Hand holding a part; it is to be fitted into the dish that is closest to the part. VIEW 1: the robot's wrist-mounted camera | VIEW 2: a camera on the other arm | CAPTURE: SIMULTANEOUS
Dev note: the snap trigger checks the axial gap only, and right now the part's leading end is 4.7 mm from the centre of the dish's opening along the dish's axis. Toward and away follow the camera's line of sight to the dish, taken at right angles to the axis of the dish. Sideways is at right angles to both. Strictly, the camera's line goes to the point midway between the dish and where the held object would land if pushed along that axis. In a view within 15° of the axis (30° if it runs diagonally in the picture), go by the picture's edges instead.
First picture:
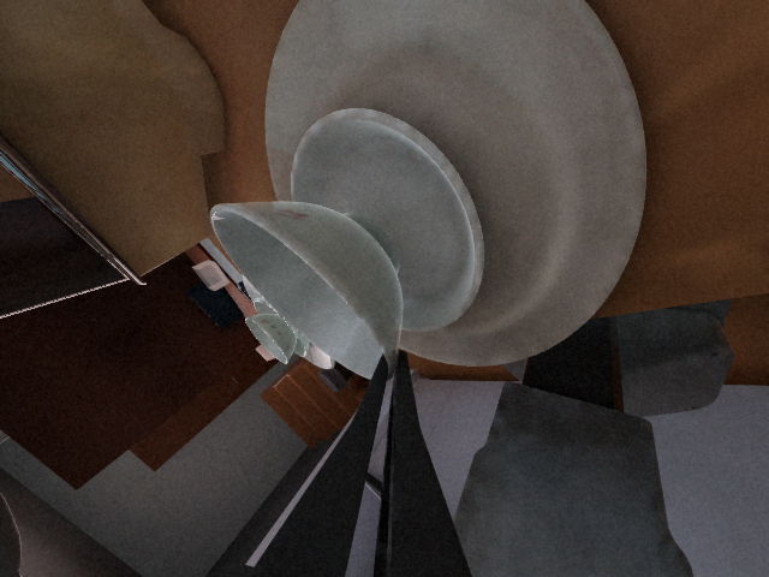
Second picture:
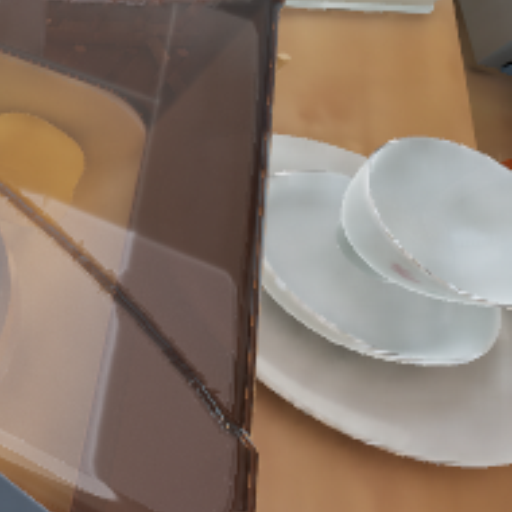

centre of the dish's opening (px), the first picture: (367, 249)
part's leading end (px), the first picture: (367, 248)
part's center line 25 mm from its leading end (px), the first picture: (341, 271)
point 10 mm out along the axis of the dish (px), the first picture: (358, 256)
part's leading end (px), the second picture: (374, 247)
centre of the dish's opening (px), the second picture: (368, 257)
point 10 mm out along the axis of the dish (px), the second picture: (381, 251)
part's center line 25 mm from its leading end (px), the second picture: (411, 235)
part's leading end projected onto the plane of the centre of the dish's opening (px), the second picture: (368, 250)
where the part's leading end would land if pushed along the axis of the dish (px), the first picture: (371, 245)
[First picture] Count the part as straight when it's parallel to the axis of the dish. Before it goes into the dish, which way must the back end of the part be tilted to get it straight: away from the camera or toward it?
The back end must be tilted 6° toward the camera.
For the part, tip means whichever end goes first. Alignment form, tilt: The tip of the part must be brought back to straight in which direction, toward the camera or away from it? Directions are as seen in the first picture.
The tip must be brought back 6° away from the camera.
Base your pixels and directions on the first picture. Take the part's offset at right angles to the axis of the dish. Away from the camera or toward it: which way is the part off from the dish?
toward
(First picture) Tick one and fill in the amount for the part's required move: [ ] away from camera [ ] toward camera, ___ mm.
Away from camera, 5.9 mm
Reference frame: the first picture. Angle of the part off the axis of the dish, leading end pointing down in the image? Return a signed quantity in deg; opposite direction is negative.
-4
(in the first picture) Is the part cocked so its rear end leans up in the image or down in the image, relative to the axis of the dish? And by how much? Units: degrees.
4° down
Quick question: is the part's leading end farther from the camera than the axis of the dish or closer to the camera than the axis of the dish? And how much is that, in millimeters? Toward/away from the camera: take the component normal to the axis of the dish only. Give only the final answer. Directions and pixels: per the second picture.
4.6 mm farther
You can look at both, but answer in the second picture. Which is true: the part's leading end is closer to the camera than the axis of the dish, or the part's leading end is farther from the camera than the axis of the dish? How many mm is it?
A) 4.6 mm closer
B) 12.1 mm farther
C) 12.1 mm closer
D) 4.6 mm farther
D
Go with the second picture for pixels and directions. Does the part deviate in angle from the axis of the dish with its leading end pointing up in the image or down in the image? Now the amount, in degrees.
7° up
